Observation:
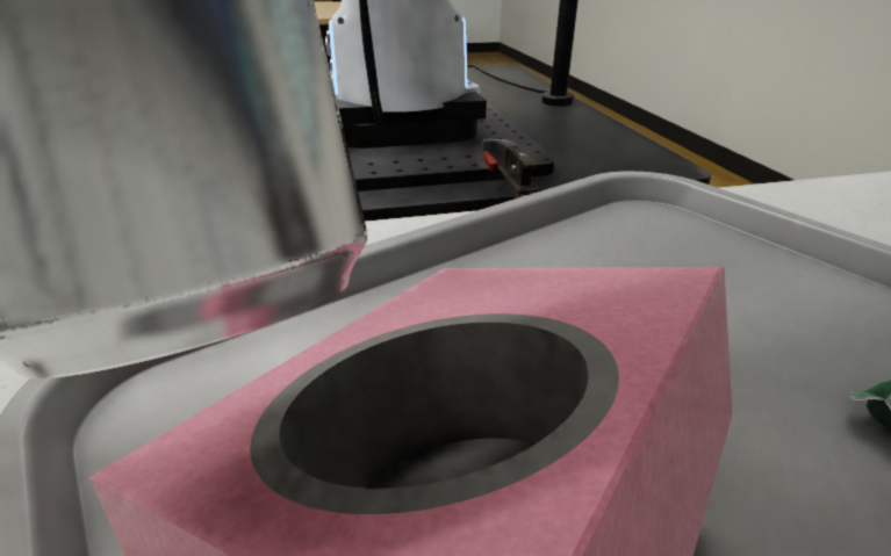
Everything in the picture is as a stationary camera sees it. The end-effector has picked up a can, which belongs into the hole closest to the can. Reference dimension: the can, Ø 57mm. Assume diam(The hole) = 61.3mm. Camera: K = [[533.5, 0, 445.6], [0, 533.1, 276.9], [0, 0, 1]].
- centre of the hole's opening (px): [432, 384]
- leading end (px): [201, 320]
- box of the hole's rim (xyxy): [279, 322, 588, 488]
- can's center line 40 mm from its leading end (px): [125, 60]
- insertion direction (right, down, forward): [0.20, 0.94, 0.28]
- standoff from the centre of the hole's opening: 28 mm
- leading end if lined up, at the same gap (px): [402, 254]
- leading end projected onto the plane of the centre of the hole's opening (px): [253, 466]
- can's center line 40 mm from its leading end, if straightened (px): [106, 53]

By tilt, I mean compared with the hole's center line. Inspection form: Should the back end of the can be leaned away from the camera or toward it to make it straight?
The back end should be leaned 7° toward the camera.

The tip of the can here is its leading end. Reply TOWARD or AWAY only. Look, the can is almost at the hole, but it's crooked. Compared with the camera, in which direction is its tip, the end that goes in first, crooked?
TOWARD

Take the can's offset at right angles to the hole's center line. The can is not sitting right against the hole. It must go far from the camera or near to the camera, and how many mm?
Far from the camera, by 8 mm.

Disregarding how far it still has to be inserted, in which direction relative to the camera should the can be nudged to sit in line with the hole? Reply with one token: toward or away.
away
